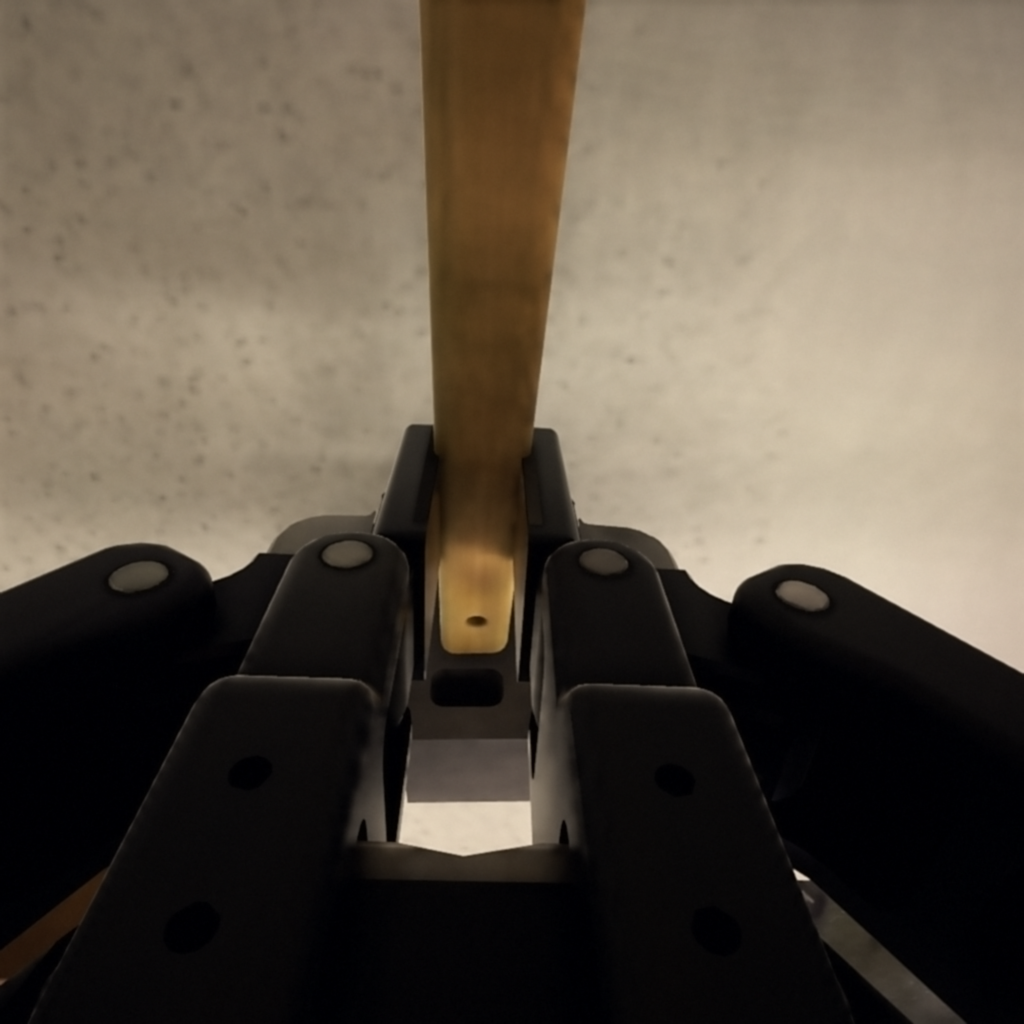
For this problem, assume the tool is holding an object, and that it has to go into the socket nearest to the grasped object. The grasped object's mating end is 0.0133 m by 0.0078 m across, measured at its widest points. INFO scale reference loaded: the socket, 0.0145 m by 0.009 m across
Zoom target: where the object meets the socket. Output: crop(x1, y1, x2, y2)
crop(310, 460, 670, 820)
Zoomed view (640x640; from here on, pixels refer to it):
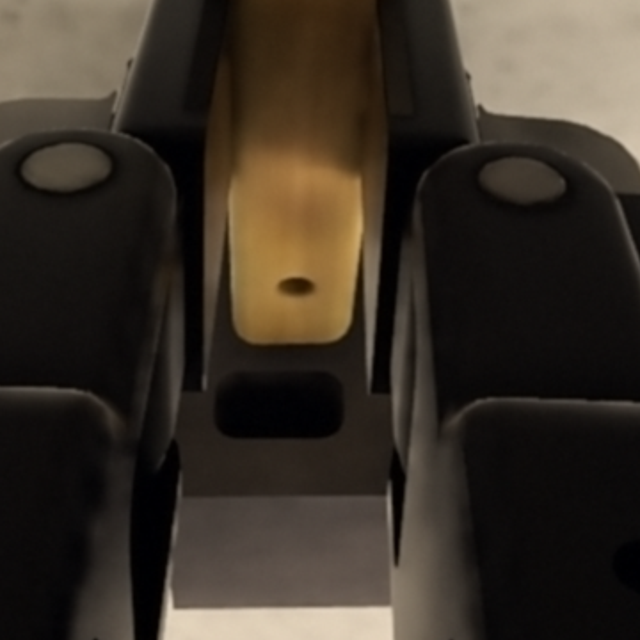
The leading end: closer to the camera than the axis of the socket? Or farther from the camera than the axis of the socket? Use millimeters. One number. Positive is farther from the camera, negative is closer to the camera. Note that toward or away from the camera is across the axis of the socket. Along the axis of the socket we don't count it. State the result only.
7
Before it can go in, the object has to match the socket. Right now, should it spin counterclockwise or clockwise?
clockwise
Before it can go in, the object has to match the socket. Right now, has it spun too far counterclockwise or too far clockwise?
counterclockwise
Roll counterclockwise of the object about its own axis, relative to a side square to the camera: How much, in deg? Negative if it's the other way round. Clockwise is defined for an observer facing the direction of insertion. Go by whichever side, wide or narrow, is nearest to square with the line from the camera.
4
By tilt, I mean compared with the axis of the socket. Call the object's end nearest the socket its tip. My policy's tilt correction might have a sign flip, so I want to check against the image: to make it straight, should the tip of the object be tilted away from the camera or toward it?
The tip should be tilted toward the camera.
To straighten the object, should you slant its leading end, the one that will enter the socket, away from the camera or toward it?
toward
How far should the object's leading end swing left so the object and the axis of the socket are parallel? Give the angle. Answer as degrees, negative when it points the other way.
-1
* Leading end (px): (291, 321)
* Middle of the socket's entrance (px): (279, 403)
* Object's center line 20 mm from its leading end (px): (296, 217)
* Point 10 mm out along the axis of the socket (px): (279, 348)
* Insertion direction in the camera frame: [-0.04, 0.76, 0.65]
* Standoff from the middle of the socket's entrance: 6 mm
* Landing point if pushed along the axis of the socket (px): (290, 353)
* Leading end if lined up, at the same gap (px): (279, 372)
